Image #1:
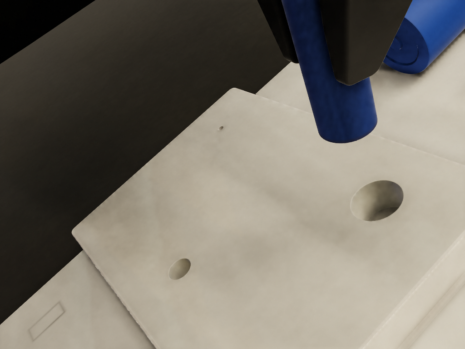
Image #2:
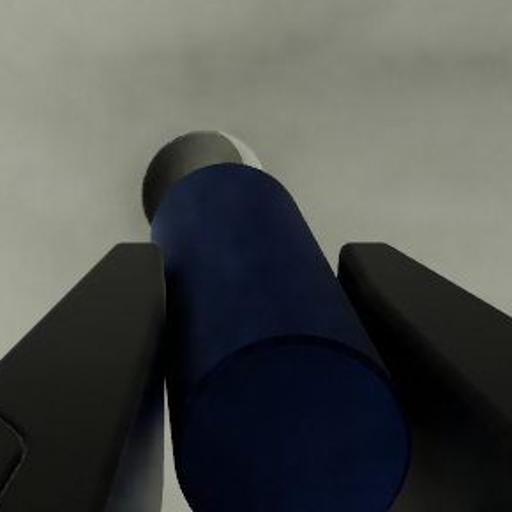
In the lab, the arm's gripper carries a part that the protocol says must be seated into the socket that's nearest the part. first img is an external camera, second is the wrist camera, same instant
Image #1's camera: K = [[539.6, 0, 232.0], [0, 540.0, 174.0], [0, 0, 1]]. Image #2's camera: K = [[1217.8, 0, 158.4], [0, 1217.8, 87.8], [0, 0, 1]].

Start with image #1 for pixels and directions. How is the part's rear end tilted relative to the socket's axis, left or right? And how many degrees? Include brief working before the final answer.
Leading end at [347, 125]
30 mm back along its center line: [324, 29]
If it were straight, that would be at [306, 36]
The difference has a component of 20.3 px right
At about 4.21 px/mm, that's 20.3 / 4.21 = 4.8 mm
Its rear end leans asin(4.8 / 30) = 9° that way, so its leading end points left
=> right, 9 deg
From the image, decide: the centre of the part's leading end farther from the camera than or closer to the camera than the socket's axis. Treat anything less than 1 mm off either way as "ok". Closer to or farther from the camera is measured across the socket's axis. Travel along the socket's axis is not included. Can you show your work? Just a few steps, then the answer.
Leading end at [347, 125], socket at [376, 199]
Gap along the axis ≈ 33.2 mm
Pushed straight in, it lands at [383, 203]
Its miss has a component of 5.8 px closer to the camera
Scale that way ≈ 2.26 px/mm
Offset = 5.8 / 2.26 = 2.6 mm
=> closer
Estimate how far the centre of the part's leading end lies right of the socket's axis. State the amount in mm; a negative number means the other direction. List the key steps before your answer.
Leading end at [347, 125], socket at [376, 199]
Gap along the axis ≈ 33.2 mm
Pushed straight in, it lands at [383, 203]
Its miss has a component of 5.5 px right
Scale that way ≈ 3.25 px/mm
Offset = 5.5 / 3.25 = 1.7 mm
=> +1.7
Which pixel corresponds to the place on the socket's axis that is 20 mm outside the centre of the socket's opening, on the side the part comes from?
[355, 155]
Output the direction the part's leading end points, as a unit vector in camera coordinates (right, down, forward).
[0.31, 0.73, 0.61]
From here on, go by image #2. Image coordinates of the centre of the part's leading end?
[226, 236]
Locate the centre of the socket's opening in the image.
[204, 193]
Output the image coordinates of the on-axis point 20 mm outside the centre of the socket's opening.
[232, 214]
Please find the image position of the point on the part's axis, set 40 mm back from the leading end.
[276, 394]
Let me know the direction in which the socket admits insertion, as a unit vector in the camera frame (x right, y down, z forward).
[-0.12, -0.04, 0.99]
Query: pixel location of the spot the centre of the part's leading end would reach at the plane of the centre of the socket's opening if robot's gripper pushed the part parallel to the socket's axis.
[182, 195]
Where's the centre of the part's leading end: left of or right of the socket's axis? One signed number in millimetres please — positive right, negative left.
-3.1
